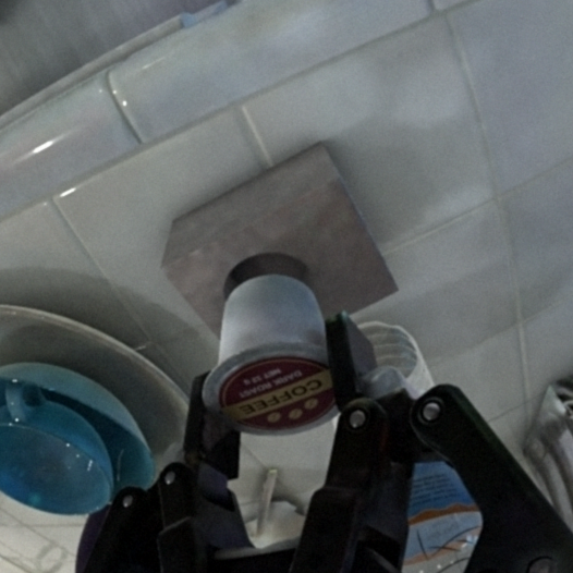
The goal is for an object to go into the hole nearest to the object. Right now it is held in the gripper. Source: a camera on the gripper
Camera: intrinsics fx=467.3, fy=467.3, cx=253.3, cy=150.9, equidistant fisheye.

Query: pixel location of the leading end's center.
(270, 309)
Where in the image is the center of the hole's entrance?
(270, 291)
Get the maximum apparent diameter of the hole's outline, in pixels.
92
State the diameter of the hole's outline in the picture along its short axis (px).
72
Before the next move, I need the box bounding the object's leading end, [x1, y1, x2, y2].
[224, 273, 316, 341]
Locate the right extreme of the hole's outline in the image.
(316, 286)
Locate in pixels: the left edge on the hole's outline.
(223, 294)
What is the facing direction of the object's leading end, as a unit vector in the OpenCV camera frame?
[-0.04, -0.37, 0.93]
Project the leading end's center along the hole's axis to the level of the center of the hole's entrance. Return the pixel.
(268, 280)
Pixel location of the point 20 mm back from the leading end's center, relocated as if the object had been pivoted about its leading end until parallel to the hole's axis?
(273, 342)
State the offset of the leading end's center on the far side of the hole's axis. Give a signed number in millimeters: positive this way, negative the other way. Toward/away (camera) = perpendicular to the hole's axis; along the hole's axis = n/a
-5.9
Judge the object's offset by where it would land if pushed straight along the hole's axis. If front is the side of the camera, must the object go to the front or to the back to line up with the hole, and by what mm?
To the back, 5.9 mm.
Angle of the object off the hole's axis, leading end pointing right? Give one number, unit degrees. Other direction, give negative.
-0.6
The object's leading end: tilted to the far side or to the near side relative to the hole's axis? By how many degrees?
1.7 degrees to the near side
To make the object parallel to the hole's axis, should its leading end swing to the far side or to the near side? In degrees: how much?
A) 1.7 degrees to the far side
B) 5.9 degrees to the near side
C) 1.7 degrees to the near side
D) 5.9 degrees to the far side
A
